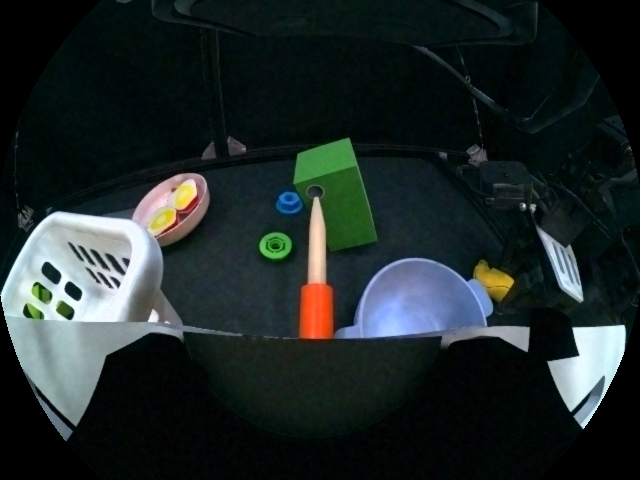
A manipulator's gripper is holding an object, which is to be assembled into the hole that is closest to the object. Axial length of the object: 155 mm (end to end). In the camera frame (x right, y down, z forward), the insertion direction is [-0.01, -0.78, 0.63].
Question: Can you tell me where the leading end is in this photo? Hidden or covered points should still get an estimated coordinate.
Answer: (318, 201)
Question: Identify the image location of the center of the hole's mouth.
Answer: (315, 192)
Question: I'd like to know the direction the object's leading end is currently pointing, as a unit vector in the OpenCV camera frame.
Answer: [0.01, -0.83, 0.55]
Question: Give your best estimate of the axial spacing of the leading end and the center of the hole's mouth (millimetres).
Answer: 6.8 mm
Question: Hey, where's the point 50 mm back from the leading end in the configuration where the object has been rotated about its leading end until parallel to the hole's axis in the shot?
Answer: (318, 250)
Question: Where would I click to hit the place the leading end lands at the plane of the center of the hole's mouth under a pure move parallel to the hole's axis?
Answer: (318, 196)
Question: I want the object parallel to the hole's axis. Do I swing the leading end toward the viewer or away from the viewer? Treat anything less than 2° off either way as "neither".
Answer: away
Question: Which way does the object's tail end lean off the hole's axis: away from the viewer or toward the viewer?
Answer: away
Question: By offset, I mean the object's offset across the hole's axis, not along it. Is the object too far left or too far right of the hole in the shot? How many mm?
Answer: Right, 2.3 mm
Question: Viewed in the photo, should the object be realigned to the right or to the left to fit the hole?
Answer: Left
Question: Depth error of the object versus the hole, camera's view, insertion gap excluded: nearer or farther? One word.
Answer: farther
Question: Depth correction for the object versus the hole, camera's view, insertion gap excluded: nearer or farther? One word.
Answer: nearer
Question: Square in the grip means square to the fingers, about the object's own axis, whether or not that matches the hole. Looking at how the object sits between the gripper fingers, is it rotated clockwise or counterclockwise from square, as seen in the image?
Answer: Counterclockwise
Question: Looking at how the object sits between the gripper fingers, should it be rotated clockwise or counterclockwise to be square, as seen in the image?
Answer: Clockwise
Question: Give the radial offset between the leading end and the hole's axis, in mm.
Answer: 5.2 mm
